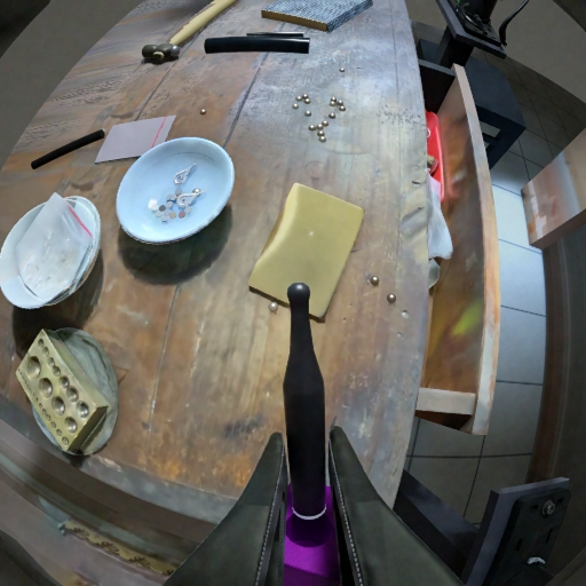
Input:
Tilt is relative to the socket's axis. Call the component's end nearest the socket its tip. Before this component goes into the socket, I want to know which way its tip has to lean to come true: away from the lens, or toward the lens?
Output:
Away from the lens
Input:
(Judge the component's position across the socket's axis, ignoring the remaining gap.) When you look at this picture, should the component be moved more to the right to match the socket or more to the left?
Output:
right
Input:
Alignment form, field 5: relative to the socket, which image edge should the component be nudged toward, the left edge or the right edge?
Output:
Right edge
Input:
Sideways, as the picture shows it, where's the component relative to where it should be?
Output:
Too far left
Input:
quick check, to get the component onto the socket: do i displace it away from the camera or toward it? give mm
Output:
toward the camera, 6 mm
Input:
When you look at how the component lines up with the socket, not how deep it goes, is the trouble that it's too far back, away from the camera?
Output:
Yes
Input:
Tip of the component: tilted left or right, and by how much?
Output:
Right by 7°
